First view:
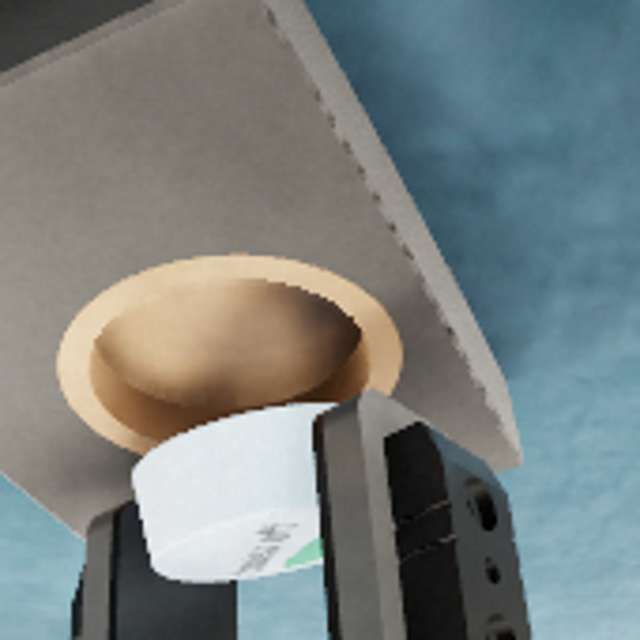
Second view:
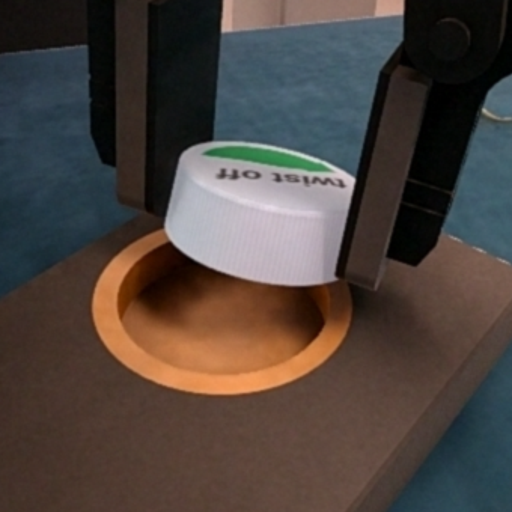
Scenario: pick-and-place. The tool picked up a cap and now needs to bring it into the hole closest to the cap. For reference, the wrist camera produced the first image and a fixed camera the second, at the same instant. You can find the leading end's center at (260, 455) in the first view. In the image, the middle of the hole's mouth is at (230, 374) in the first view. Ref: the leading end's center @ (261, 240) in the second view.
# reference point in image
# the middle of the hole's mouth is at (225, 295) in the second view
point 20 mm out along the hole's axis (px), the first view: (235, 511)
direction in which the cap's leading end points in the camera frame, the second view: [-0.24, 0.90, 0.37]
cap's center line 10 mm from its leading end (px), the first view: (276, 529)
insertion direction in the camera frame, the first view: [0.00, -0.71, 0.70]
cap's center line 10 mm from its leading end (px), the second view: (273, 186)
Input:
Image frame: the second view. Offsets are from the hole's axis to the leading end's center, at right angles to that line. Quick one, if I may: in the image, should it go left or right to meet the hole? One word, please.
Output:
left
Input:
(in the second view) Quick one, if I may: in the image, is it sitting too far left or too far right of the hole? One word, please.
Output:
right
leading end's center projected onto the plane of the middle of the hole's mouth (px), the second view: (260, 271)
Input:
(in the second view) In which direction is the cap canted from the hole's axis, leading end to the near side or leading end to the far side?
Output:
near side
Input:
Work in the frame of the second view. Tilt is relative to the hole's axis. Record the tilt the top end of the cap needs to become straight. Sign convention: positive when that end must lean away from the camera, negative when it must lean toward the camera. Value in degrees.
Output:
-15°
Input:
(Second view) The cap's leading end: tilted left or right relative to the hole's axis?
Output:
left
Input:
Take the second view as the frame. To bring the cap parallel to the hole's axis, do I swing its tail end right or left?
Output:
left
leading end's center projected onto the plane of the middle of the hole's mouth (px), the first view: (258, 410)
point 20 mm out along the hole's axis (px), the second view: (227, 200)
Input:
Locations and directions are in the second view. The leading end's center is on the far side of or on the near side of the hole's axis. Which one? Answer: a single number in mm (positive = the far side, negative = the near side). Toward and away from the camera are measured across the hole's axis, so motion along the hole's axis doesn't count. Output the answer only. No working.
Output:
6.8
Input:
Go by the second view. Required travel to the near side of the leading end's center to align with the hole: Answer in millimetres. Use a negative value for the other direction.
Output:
6.8
